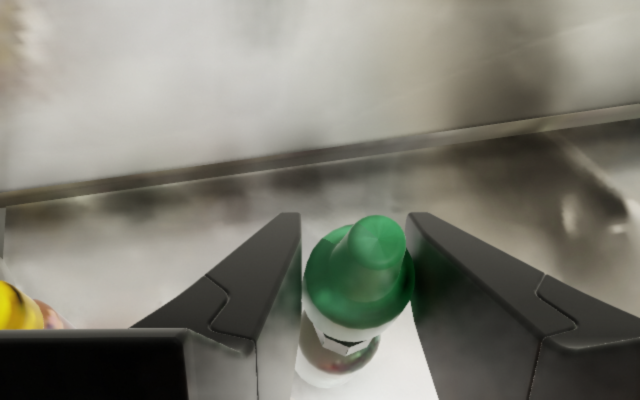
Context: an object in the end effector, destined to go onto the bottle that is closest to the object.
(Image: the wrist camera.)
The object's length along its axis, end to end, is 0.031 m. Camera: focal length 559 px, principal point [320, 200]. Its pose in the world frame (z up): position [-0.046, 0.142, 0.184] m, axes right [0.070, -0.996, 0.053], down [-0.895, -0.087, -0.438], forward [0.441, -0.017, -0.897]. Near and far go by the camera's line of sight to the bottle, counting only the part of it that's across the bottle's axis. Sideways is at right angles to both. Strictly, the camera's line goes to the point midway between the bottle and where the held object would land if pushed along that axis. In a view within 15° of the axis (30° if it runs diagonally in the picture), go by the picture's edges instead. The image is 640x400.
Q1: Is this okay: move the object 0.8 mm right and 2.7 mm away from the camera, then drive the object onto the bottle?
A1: Yes. It's already straight, so go ahead.

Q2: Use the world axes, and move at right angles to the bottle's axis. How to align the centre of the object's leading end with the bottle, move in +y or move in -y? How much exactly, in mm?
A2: -y, 1.6 mm

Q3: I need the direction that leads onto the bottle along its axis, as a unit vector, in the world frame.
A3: [0.00, 0.00, -1.00]

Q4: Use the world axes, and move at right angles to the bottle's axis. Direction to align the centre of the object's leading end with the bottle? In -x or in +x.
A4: +x

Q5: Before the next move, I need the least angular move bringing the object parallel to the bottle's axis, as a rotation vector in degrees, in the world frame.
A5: [1, 1, 0]

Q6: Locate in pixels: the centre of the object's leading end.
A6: [351, 292]

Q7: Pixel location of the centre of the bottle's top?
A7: [348, 313]

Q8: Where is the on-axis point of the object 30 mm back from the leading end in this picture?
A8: [367, 238]

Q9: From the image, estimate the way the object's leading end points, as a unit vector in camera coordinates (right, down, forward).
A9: [-0.03, 0.42, 0.91]

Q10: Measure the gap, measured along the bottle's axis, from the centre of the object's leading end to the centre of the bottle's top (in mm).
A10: 25.0 mm

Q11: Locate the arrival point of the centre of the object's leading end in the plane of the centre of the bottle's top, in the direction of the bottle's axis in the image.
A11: [341, 322]
